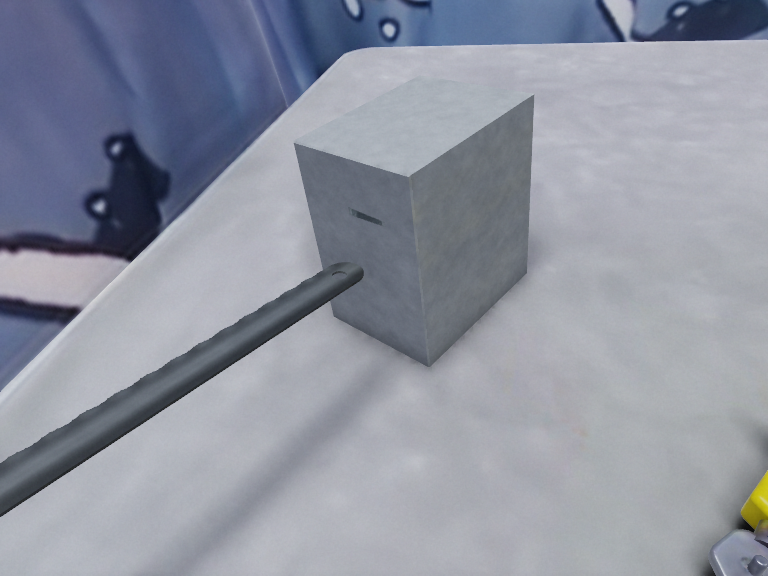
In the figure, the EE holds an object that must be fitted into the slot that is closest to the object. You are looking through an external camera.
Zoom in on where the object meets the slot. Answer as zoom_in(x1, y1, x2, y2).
zoom_in(200, 130, 450, 380)
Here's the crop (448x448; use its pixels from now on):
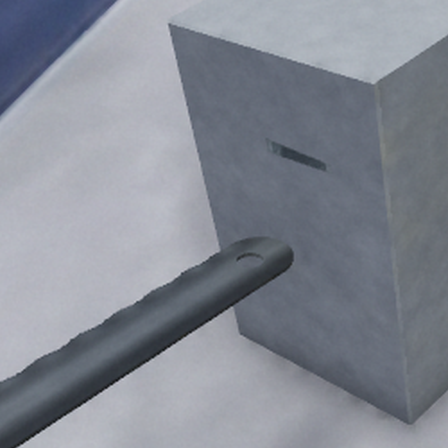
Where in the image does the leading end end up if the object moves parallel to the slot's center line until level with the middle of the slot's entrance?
(342, 197)
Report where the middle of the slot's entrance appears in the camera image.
(298, 158)
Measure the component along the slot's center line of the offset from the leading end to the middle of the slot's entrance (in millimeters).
13.8
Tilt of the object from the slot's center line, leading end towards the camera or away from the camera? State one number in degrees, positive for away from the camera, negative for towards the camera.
7.4
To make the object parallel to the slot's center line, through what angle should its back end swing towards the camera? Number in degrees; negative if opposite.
-7.4
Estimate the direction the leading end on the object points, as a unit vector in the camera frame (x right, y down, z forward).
[0.63, -0.44, 0.65]
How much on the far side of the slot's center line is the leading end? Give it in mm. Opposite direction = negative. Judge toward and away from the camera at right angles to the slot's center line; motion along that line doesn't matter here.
-3.6
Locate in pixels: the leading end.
(281, 242)
